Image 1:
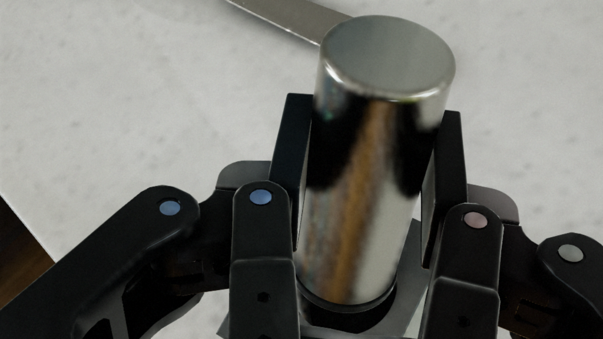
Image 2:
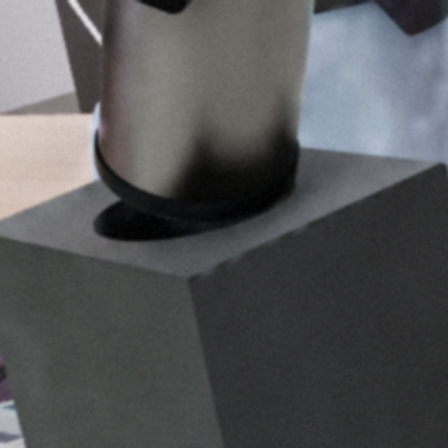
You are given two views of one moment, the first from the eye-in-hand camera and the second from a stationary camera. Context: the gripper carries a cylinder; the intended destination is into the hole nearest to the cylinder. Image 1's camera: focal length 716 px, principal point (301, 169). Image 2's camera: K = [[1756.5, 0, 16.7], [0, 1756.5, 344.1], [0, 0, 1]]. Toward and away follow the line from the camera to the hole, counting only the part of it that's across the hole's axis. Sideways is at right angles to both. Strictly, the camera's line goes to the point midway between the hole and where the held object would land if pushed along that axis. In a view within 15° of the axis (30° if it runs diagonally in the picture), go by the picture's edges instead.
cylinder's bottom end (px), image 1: (342, 268)
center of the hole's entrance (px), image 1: (343, 281)
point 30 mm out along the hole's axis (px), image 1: (331, 255)
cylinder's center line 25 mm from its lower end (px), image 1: (354, 214)
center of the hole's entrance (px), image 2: (193, 204)
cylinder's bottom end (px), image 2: (195, 160)
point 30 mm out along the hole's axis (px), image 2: (155, 24)
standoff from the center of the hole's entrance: 8 mm
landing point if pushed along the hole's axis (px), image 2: (204, 204)
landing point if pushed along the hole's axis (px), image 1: (345, 274)
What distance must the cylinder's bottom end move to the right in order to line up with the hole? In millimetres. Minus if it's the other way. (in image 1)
-1
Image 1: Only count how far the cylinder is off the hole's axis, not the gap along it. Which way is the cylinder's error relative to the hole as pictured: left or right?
Right
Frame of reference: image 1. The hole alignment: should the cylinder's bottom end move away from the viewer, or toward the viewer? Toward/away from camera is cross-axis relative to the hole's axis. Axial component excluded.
toward
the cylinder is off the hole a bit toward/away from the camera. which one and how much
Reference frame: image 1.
away, 2 mm
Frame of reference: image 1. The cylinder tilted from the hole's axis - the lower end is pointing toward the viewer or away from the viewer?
toward
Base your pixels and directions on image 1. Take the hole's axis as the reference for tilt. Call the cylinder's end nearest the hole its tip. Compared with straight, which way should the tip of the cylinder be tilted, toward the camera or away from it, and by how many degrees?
Away from the camera, 15°
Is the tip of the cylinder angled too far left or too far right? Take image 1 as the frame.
Too far left
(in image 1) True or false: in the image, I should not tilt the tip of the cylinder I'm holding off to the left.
True
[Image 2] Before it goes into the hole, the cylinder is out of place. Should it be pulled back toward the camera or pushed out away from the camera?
Pushed out
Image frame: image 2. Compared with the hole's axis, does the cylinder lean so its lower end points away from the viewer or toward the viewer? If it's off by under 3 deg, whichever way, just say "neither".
away
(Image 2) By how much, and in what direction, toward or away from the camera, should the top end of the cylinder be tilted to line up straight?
22° away from the camera
